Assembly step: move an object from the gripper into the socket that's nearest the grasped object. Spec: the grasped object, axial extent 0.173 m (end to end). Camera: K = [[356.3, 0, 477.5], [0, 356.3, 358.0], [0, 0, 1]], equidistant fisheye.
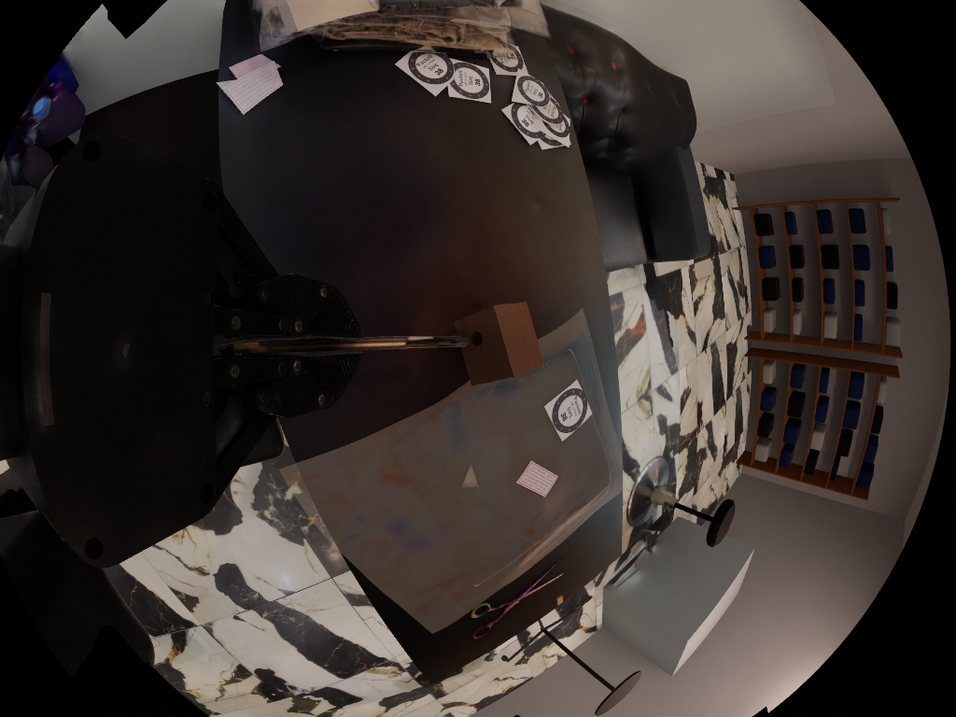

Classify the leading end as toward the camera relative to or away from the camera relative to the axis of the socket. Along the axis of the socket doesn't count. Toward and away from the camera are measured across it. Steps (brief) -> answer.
Leading end at [466, 341], socket at [476, 338]
Gap along the axis ≈ 8.4 mm
Pushed straight in, it lands at [474, 339]
Its miss has a component of 2.6 px away from the camera
Scale that way ≈ 1.0 px/mm
Offset = 2.6 / 1.0 = 2.6 mm
Final answer: away
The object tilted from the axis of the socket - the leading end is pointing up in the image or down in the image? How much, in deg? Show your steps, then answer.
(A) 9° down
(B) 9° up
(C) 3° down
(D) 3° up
Leading end at [466, 341]
50 mm back along its center line: [406, 342]
If it were straight, that would be at [413, 352]
The difference has a component of 11.9 px up in the image
At about 1.56 px/mm, that's 11.9 / 1.56 = 7.6 mm
Its back end leans asin(7.6 / 50) = 9° that way, so its leading end points down in the image
Final answer: A
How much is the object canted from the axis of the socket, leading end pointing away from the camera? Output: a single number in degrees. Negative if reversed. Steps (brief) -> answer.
If it were straight, the object would be seen about 44° from end-on
It's seen about 51° from end-on
Its back end leans 51 - 44 = 7° away from the camera, so its leading end points toward the camera
Final answer: -7
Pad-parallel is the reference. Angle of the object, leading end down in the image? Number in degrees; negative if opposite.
-3
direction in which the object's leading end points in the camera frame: [0.76, -0.05, 0.65]
